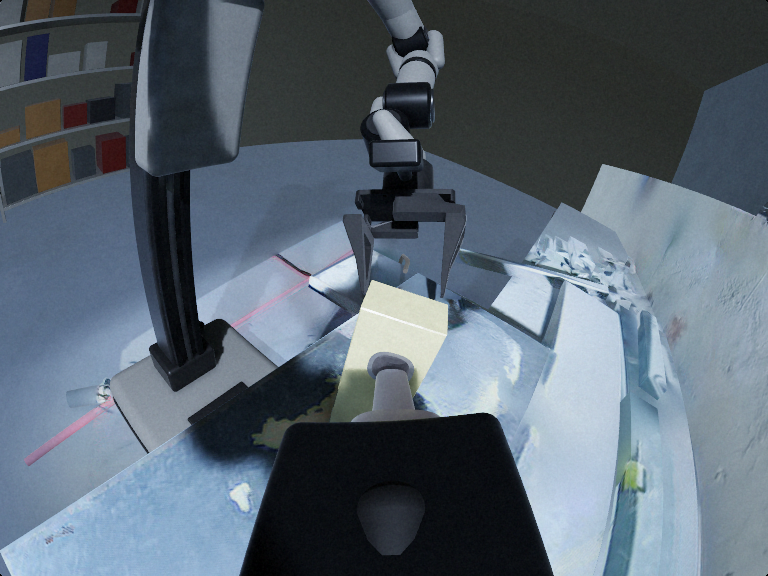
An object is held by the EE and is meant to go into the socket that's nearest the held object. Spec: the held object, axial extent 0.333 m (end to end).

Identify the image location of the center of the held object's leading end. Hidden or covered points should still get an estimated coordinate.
(391,376)

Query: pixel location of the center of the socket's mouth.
(390,369)

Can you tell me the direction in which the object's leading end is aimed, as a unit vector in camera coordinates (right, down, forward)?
[-0.04, -0.71, 0.71]

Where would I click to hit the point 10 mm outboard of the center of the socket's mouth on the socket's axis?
(387,382)

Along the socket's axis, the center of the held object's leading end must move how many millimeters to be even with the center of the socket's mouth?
8 mm

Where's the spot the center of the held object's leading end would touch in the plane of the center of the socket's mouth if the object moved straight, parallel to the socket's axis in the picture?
(393,366)

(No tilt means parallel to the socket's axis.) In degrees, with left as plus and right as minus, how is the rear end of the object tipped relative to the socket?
-14°

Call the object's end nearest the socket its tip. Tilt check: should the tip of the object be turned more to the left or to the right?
right

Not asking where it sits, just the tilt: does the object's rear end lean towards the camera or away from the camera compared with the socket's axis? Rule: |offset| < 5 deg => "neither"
away

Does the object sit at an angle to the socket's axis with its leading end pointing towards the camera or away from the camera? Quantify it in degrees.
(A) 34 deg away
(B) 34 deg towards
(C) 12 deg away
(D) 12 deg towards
D

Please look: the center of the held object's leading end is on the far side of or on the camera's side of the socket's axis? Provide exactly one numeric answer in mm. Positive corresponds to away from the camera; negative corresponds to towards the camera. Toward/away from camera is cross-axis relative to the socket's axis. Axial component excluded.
-3

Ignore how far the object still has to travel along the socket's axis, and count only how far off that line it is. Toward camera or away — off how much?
3 mm toward the camera.
